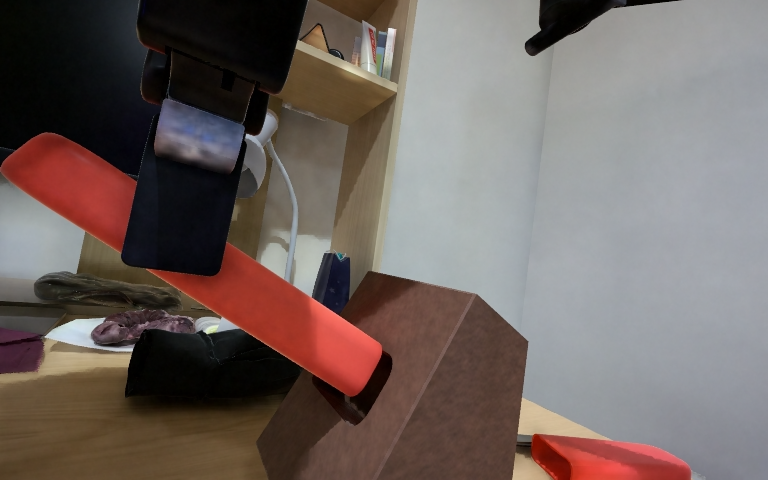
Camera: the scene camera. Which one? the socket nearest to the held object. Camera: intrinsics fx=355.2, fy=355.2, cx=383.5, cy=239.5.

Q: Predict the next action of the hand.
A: Turn the held object 5.8° clockwise, as seen from its back end. Shift the held object 2.9 mm toward the bottom of the picture and 2.6 mm nearer to the camera. Then guide it straight in.
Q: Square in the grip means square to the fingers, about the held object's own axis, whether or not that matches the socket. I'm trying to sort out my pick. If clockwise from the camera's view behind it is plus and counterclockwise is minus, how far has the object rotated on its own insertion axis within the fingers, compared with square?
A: -7.2°
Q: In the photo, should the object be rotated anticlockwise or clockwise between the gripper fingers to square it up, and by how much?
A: It should be rotated 7.2° clockwise between the fingers.
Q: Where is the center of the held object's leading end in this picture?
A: (345, 359)
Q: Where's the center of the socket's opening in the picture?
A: (348, 370)
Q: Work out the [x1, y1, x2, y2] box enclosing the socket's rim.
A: [308, 325, 399, 434]
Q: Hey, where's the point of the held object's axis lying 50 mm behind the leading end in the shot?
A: (234, 288)
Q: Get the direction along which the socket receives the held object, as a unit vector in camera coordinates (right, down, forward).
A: [0.69, 0.60, 0.41]
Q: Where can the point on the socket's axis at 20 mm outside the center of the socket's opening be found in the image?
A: (307, 345)
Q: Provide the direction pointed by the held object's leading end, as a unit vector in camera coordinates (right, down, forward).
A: [0.69, 0.60, 0.40]
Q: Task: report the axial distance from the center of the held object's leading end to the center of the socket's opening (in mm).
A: 1.7 mm
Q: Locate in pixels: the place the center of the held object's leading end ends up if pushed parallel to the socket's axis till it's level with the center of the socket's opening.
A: (349, 361)
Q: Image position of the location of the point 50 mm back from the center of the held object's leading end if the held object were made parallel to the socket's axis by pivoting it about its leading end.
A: (234, 289)
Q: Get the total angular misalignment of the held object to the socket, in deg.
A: 0.9°
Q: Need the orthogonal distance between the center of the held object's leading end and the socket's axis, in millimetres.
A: 3.8 mm
